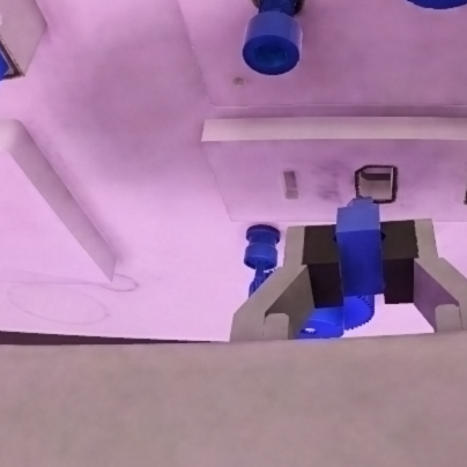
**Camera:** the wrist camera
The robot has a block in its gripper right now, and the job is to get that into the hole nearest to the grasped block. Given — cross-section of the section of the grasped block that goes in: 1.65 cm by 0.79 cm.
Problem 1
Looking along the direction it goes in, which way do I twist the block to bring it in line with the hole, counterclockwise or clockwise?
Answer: Twist it 5° clockwise.
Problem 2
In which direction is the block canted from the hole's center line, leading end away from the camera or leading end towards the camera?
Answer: away
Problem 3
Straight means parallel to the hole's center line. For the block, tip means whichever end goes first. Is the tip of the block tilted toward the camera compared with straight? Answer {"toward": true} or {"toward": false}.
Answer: {"toward": false}
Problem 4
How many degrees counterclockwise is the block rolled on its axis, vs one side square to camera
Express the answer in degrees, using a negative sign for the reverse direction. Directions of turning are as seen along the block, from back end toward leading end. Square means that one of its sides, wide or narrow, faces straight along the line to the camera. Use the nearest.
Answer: 5
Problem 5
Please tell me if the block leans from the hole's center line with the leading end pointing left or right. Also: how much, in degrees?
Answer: 1° left
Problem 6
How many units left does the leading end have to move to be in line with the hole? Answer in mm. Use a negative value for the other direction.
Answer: -4.7
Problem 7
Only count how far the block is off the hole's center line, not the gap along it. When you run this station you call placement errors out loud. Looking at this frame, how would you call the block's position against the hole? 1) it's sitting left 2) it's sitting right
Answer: 1
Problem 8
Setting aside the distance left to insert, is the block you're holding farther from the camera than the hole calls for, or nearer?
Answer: Nearer
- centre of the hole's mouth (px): (376, 185)
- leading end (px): (361, 221)
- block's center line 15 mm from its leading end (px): (361, 245)
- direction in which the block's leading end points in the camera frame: [0.05, -0.51, 0.86]
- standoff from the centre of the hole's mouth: 18.1 mm
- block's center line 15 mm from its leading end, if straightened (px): (361, 264)
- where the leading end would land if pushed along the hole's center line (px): (362, 173)
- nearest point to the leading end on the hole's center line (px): (376, 232)
